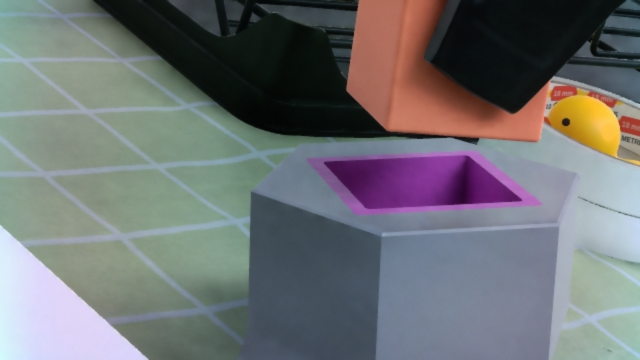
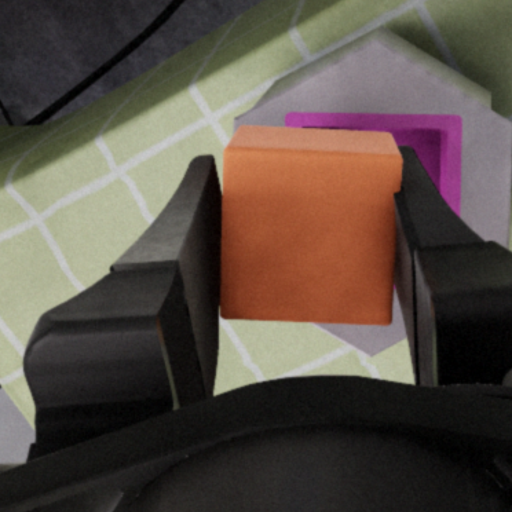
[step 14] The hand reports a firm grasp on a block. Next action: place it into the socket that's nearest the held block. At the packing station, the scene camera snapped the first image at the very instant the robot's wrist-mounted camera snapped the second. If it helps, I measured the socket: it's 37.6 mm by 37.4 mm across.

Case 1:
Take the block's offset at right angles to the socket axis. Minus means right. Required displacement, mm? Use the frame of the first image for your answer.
3.7 mm

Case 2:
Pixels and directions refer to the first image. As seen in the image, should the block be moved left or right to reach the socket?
Left

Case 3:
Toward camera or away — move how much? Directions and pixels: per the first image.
14.6 mm away from the camera.

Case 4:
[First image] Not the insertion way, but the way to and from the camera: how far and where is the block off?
14.6 mm too close to the camera

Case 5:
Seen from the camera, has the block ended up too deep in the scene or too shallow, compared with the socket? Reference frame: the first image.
Too shallow

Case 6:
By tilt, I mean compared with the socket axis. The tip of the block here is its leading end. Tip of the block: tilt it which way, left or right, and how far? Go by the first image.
6° to the right

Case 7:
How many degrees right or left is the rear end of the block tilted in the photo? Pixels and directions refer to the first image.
6° right.

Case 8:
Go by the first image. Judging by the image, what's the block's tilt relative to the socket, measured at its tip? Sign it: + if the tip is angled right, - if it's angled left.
-6°

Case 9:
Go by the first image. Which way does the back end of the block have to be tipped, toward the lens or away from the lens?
Toward the lens

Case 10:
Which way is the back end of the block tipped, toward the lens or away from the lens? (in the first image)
Away from the lens
